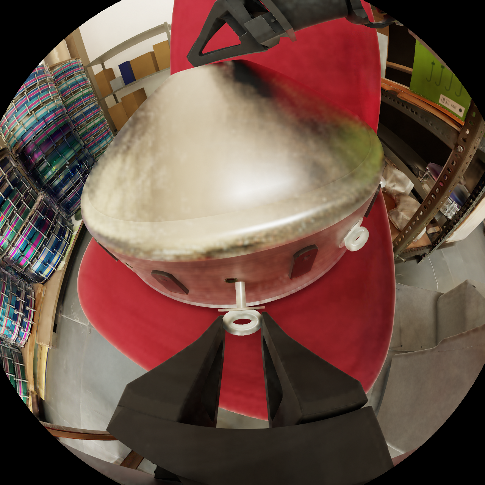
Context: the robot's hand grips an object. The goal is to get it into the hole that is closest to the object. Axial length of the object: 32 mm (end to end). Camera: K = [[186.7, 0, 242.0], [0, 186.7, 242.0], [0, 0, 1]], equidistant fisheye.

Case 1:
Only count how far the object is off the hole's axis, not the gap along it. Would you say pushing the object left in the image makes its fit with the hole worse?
No

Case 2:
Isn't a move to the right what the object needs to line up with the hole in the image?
No

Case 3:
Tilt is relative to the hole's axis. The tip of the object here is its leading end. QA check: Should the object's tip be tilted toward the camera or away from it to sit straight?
The tip should be tilted 14° away from the camera.
